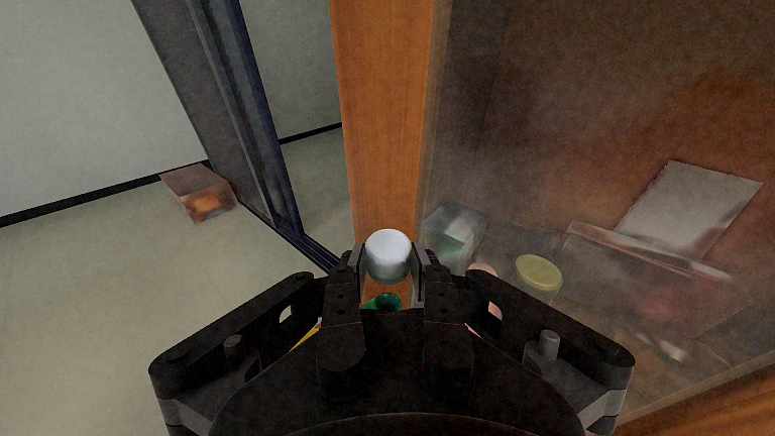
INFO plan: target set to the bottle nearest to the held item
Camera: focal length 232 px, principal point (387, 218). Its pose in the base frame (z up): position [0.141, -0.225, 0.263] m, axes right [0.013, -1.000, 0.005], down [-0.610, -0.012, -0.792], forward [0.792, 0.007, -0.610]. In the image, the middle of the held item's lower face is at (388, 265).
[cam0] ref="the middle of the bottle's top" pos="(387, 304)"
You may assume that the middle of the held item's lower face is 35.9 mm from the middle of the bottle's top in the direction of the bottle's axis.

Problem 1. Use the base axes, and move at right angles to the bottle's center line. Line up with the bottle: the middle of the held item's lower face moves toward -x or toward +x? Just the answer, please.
-x
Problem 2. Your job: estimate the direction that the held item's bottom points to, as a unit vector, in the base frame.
[0.11, 0.00, -0.99]
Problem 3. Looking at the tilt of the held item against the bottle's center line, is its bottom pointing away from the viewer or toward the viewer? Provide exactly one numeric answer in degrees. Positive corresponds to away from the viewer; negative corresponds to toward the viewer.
6
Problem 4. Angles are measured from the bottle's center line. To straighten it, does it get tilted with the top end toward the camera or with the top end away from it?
Top away
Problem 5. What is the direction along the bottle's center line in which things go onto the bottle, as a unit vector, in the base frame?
[0.00, 0.00, -1.00]
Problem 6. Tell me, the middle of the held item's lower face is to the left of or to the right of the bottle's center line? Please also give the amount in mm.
Right, 0.3 mm
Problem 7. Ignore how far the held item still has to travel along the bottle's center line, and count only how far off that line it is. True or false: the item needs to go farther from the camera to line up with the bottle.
False
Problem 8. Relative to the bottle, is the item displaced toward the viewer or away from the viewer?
Away from the viewer
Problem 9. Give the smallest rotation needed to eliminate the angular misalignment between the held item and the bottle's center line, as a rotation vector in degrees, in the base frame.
[0, 6, 0]
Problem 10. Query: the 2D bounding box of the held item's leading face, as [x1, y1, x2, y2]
[366, 248, 409, 285]
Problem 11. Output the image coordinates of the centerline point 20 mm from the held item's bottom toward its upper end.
(388, 247)
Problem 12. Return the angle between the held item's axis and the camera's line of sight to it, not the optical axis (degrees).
35°
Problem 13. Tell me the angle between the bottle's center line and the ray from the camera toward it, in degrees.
32°
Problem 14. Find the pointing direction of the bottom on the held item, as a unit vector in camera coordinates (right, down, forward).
[0.00, 0.72, 0.69]
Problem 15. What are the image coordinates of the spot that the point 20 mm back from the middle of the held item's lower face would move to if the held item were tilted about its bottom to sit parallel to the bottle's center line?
(388, 245)
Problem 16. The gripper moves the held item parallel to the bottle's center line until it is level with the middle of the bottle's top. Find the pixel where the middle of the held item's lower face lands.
(387, 295)
